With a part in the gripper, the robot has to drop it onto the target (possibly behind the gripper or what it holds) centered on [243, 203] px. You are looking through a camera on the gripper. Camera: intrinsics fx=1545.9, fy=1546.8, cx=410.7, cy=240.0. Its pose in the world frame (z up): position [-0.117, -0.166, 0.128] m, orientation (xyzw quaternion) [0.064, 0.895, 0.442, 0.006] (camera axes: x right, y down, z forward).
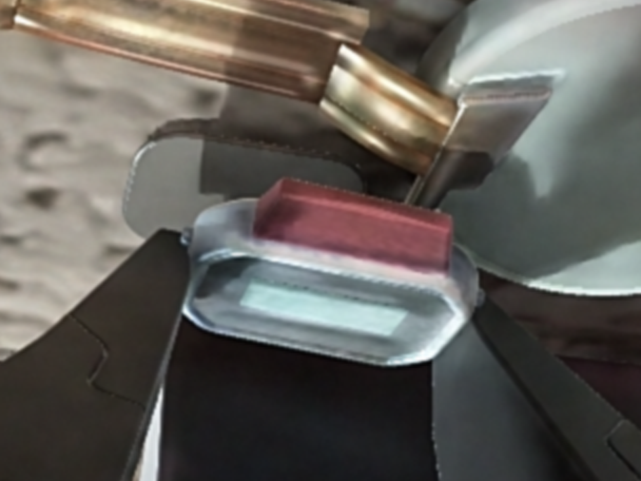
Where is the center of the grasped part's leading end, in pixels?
(328, 258)
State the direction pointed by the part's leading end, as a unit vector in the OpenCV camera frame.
[0.09, -0.89, 0.44]
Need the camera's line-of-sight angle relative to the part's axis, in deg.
65
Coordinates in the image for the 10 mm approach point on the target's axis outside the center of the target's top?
(242, 265)
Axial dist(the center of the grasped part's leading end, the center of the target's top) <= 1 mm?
No
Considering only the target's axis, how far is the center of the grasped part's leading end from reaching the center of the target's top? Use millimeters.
10.2 mm
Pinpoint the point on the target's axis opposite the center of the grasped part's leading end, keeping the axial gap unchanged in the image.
(242, 267)
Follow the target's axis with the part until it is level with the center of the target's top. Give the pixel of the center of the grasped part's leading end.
(327, 194)
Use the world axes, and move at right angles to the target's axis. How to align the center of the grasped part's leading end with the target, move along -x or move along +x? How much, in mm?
10.9 mm +x
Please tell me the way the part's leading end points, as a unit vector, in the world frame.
[-0.16, -0.18, -0.97]
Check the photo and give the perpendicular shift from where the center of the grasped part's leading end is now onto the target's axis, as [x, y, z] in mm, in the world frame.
[10.9, -0.1, 0.0]
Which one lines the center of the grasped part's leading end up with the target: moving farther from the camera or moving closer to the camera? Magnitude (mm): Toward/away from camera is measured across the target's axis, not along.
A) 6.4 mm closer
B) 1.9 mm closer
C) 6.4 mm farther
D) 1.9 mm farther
D
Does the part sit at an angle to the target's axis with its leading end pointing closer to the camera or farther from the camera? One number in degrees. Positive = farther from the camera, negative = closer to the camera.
-12
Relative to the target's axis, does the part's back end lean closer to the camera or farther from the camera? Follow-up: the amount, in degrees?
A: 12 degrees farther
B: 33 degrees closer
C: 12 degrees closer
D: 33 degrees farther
A
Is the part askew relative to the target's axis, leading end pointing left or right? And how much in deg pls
7 degrees right
